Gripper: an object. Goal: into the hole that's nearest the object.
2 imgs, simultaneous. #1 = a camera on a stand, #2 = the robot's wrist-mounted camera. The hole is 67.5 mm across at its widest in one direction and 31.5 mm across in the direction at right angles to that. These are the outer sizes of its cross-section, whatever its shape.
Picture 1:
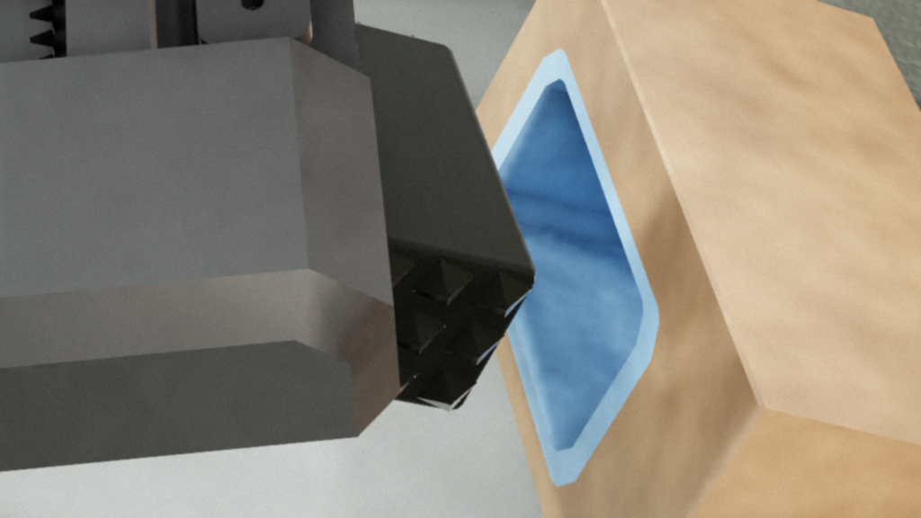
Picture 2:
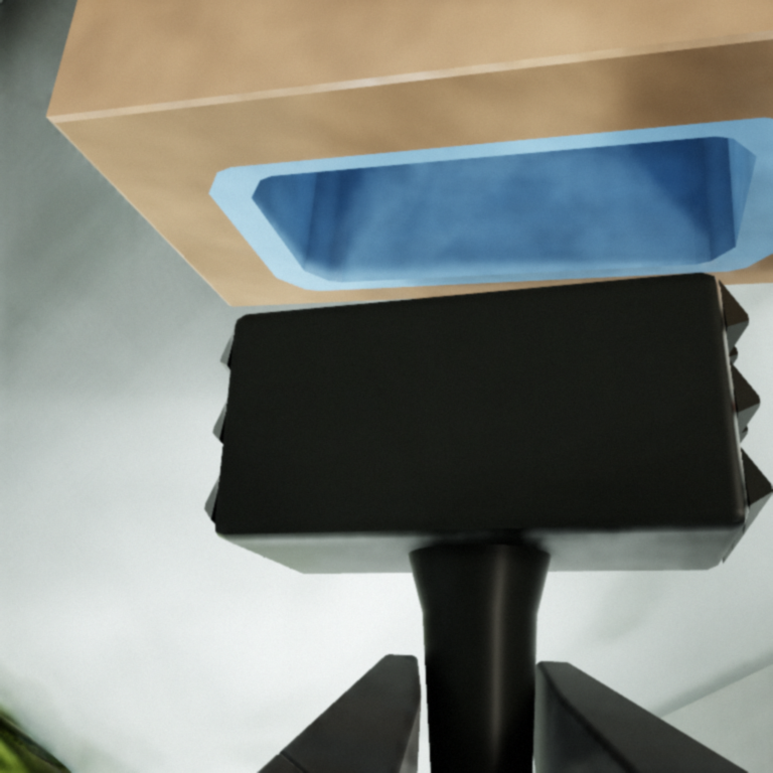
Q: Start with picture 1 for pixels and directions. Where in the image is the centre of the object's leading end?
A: (457, 223)
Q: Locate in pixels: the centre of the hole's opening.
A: (558, 259)
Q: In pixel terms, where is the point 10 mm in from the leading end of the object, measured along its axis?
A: (402, 212)
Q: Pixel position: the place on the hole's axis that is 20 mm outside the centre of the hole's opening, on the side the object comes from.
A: (449, 231)
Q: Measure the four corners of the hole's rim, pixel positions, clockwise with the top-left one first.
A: (557, 64), (650, 322), (559, 468), (479, 204)
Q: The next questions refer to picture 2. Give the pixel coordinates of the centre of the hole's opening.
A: (494, 222)
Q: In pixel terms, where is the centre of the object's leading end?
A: (476, 337)
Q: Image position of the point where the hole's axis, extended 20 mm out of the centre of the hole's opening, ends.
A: (489, 348)
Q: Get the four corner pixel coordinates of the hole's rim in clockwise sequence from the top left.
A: (237, 179), (762, 132), (731, 262), (313, 283)
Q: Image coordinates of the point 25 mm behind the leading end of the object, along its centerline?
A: (478, 517)
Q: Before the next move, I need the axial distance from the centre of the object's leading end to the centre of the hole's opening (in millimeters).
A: 18
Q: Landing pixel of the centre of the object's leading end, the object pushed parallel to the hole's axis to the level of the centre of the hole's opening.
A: (482, 221)
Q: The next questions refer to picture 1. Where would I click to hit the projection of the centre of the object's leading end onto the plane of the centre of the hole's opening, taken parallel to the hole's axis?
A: (557, 249)
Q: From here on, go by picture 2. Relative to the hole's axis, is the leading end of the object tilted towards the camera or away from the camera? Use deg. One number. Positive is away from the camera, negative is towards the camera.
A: 0
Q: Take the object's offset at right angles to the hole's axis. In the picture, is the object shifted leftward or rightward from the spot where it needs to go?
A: It's shifted leftward.
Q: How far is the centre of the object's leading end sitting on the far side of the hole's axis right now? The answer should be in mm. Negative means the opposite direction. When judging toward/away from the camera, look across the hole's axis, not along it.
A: 0
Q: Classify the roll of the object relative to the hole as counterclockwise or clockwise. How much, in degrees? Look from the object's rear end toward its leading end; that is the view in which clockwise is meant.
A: 0°
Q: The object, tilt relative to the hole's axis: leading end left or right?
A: left
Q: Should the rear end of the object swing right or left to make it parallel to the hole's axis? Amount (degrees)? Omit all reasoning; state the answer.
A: 3° left
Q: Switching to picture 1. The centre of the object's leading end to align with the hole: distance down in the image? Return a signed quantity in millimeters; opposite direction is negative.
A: 1
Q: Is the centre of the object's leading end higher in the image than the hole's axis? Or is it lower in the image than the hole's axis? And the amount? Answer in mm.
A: 1 mm higher
